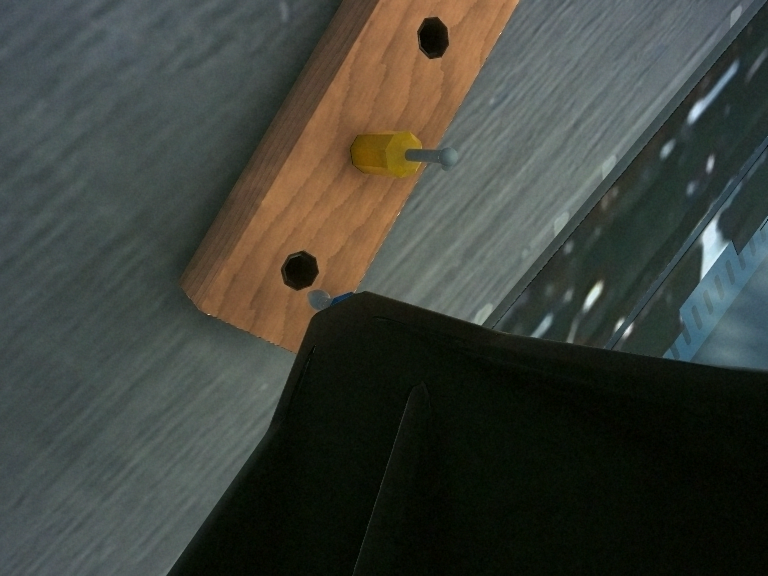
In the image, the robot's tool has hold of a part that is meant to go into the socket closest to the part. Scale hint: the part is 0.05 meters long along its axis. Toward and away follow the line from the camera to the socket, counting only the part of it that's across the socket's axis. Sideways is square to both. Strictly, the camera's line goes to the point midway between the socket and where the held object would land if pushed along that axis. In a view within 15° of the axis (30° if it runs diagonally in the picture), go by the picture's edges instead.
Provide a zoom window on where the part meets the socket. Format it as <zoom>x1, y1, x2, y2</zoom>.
<zoom>240, 230, 360, 350</zoom>
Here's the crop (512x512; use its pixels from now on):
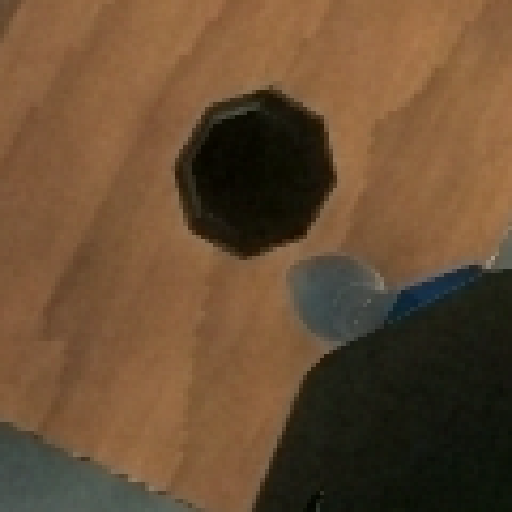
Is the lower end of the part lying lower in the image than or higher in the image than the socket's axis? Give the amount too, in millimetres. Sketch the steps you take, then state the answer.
Leading end at (299, 275), socket at (256, 174)
Gap along the axis ≈ 7.4 mm
Pushed straight in, it lands at (245, 242)
Its miss has a component of 64.0 px down in the image
Scale that way ≈ 18.35 px/mm
Offset = 64.0 / 18.35 = 3.5 mm
Final answer: Lower, 3.5 mm
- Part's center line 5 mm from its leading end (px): (340, 299)
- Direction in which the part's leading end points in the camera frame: [-0.53, -0.23, 0.82]
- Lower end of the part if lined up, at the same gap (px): (311, 204)
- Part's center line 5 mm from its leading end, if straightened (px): (338, 300)
